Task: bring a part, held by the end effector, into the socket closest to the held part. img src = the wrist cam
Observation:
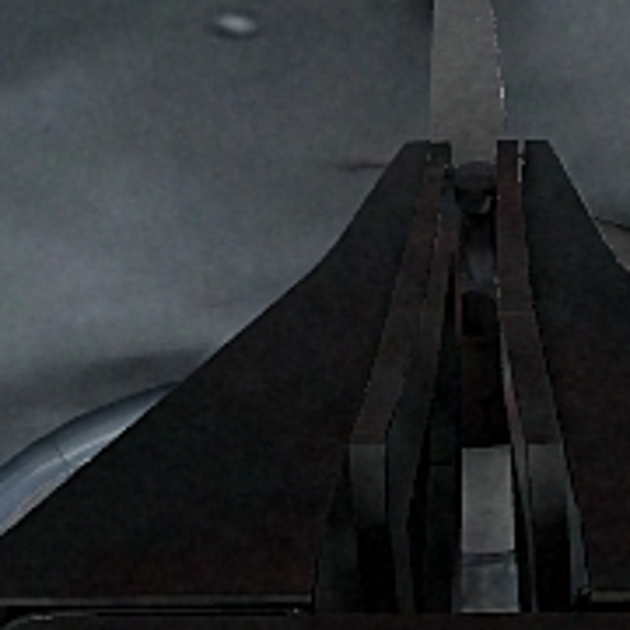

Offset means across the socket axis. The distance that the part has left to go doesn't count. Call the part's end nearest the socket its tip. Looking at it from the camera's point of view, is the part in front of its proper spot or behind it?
behind

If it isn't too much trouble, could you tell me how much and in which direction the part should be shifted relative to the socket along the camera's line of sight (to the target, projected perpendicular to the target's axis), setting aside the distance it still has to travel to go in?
3 mm toward the camera

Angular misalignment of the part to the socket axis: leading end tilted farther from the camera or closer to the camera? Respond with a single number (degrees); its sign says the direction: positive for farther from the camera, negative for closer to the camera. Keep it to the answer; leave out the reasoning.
-15

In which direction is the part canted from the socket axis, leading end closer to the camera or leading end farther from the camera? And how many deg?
Closer, 15 degrees

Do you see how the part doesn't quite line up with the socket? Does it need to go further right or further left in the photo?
It needs to go further left.

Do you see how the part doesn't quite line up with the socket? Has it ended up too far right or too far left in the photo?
It's ended up too far right.

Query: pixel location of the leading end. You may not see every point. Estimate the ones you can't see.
(486, 276)

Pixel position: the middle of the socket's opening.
(473, 313)

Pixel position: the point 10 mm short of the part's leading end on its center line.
(479, 201)

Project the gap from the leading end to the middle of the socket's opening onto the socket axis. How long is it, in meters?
0.002 m

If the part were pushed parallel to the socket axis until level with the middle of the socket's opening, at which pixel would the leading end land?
(487, 289)

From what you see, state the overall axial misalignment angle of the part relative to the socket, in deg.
15 degrees
